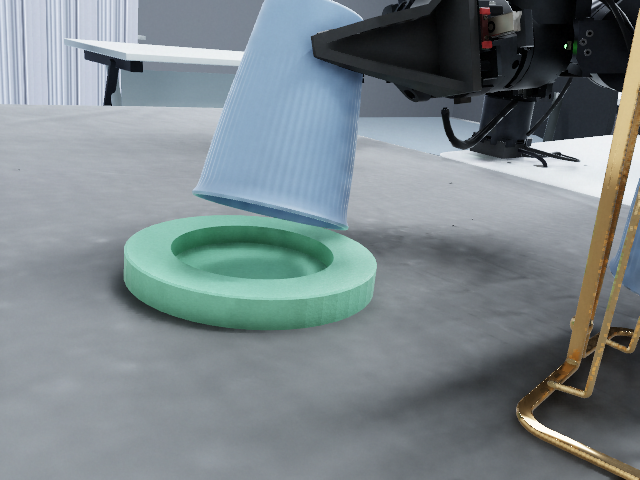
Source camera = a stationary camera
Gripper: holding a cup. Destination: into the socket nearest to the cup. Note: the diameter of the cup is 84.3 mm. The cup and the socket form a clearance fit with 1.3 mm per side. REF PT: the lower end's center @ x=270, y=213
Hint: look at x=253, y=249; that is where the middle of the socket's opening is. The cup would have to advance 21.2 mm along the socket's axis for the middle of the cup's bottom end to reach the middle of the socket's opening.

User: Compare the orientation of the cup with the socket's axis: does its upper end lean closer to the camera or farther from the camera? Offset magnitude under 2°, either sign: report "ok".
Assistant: Farther

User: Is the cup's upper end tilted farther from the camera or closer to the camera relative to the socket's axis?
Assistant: Farther

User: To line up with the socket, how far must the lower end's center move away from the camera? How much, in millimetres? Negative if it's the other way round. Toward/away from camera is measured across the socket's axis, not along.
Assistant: +0.9

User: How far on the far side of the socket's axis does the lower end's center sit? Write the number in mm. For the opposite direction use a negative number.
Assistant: -0.9

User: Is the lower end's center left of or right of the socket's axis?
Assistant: Right

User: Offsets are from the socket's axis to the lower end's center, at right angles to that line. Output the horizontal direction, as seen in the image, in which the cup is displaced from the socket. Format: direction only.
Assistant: right

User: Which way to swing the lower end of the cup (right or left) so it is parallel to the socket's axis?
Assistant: Right

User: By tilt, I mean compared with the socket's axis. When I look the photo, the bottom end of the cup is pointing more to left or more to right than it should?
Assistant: left
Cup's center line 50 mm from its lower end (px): x=290, y=121
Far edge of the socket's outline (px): x=255, y=226
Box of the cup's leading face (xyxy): [191, 194, 347, 230]
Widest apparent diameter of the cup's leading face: 160 px
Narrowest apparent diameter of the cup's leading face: 9 px
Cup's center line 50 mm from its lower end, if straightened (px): x=277, y=118
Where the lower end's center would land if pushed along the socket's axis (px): x=267, y=251
